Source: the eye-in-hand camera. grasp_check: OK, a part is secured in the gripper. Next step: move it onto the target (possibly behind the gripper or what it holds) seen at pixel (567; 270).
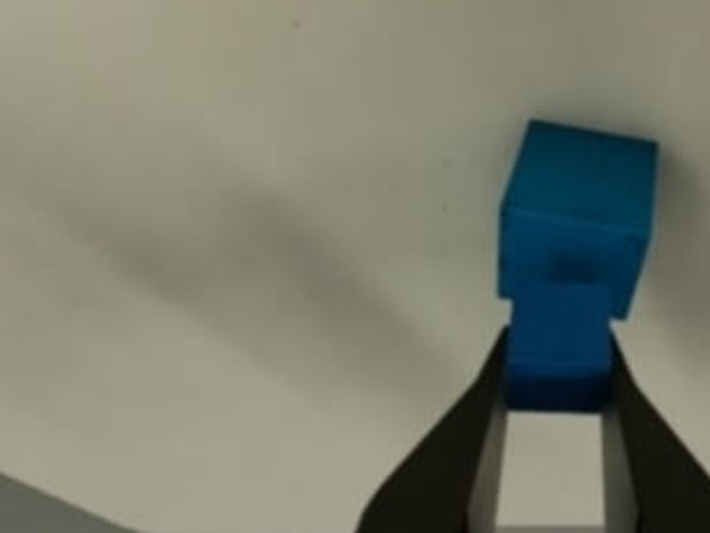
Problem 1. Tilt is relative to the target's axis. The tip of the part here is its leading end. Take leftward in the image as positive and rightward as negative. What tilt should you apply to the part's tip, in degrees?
-8°
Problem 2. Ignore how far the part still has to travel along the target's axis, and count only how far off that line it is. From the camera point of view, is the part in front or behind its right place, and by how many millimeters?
In front, 2.0 mm
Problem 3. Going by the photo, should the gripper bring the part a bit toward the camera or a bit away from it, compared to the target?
A bit away from the camera, 2.0 mm.
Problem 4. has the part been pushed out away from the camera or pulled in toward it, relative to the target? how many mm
pulled in toward the camera, 2.0 mm
